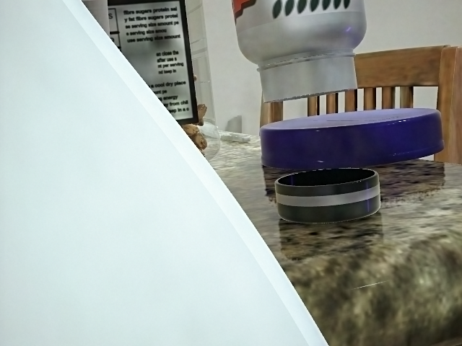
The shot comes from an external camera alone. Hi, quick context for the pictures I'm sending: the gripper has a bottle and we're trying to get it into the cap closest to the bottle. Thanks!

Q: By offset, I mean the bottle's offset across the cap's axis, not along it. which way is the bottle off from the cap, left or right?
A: left
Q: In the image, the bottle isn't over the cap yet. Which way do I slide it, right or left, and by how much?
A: Right, 3.2 mm
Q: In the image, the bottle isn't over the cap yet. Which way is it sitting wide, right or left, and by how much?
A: Left, 3.2 mm
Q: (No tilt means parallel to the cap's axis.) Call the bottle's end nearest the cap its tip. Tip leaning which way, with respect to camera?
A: Toward the camera.
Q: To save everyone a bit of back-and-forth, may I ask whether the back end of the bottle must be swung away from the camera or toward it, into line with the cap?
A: Toward
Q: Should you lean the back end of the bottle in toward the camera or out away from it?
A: toward
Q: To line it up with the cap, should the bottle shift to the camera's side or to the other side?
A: the camera's side
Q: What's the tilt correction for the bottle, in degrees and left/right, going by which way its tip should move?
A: 3° left
